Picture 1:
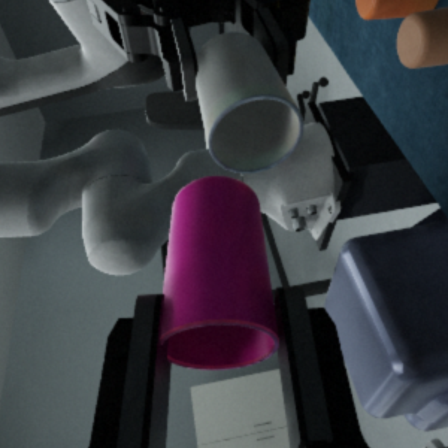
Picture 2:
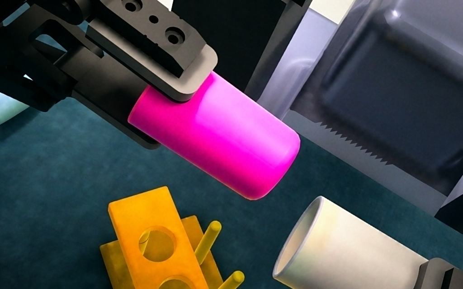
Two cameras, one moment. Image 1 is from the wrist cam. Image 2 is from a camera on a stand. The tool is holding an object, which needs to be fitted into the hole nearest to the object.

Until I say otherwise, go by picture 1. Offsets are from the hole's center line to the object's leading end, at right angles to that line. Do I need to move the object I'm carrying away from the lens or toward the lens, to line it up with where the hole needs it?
I need to move it toward the lens.
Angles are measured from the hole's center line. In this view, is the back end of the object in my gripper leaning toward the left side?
Yes
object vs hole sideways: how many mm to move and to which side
20.2 mm, right
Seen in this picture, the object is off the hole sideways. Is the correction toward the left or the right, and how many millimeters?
Toward the right, 20.2 mm
